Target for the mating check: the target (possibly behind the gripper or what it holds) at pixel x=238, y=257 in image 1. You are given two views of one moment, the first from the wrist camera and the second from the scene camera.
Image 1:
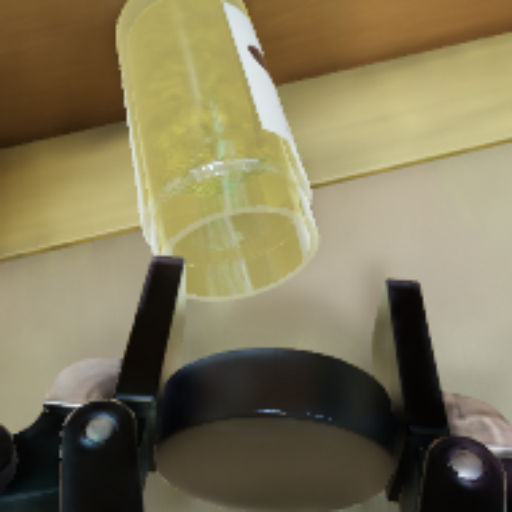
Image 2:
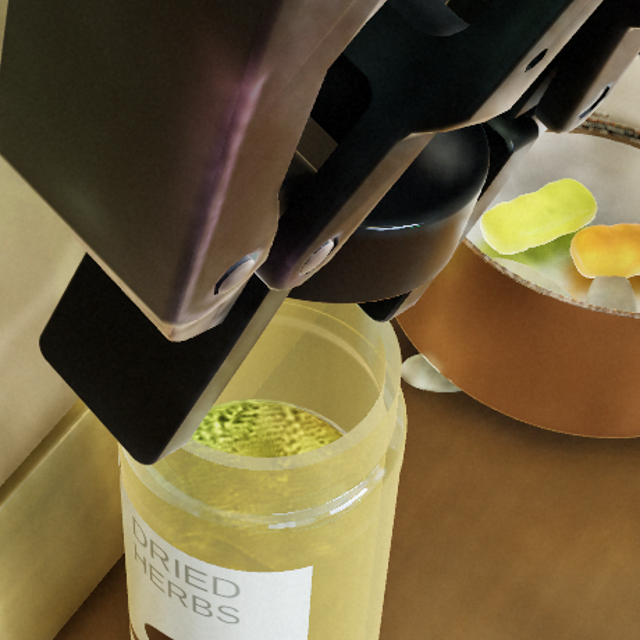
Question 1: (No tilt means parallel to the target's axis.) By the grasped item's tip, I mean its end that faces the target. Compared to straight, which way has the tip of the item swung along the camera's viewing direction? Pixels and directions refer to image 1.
Away from the camera
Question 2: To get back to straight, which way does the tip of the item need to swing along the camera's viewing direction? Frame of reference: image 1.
Toward the camera
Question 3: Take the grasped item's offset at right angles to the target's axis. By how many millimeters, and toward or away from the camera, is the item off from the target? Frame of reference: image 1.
2.8 mm toward the camera.
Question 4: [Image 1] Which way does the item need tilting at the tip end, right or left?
Left
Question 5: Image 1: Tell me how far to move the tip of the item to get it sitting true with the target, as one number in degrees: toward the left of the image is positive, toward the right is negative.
14°
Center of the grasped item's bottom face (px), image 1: (274, 407)
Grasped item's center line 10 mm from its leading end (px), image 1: (273, 460)
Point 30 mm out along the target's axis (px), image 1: (268, 381)
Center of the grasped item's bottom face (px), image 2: (287, 182)
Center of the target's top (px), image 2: (262, 357)
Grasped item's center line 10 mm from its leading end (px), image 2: (310, 118)
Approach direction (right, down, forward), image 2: [0.06, 0.67, 0.74]
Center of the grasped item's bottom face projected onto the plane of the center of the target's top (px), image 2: (280, 365)
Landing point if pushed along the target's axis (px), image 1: (236, 251)
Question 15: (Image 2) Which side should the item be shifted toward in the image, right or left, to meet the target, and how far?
Left, 2.5 mm
